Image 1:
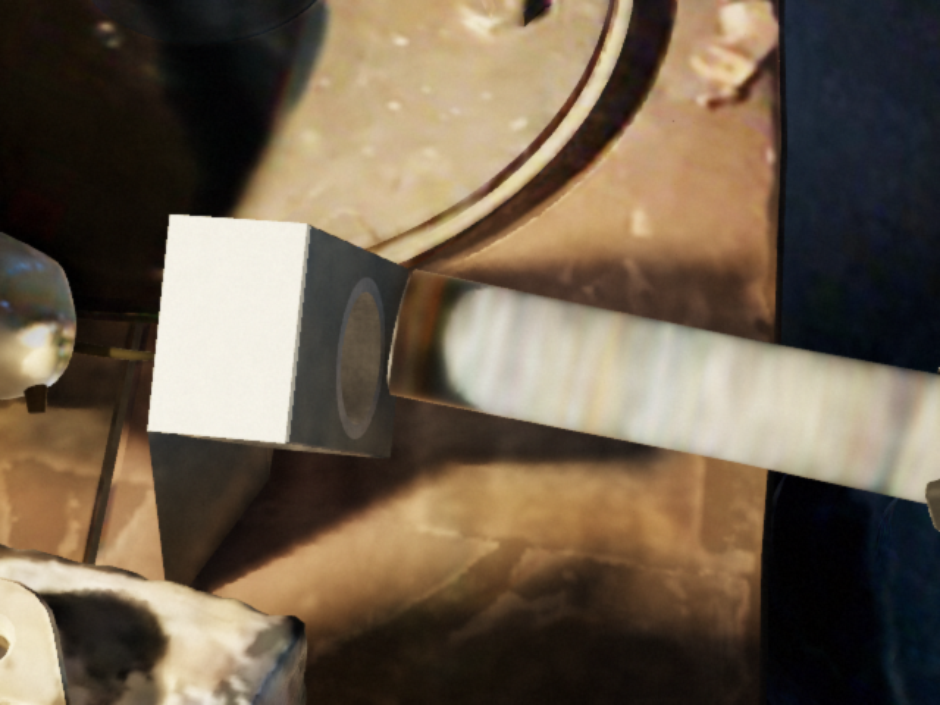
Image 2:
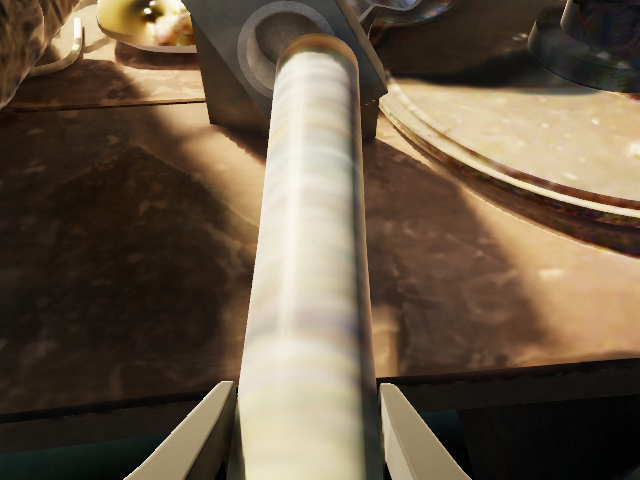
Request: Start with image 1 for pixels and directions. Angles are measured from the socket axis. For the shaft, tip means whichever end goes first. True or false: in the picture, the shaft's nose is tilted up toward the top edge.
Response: True

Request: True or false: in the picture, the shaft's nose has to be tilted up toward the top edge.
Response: False

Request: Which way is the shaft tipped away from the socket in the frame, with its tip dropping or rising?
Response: rising

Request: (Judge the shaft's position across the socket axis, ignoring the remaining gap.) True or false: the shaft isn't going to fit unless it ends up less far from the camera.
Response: True

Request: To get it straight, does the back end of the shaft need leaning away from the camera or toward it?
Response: Toward the camera

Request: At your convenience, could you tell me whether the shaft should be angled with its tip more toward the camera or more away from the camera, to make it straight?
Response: Away

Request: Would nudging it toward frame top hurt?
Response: Yes

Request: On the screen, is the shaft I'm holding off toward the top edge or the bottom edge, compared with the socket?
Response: top

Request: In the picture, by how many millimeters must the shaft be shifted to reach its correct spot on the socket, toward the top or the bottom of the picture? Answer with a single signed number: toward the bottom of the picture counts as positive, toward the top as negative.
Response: +6.5 mm
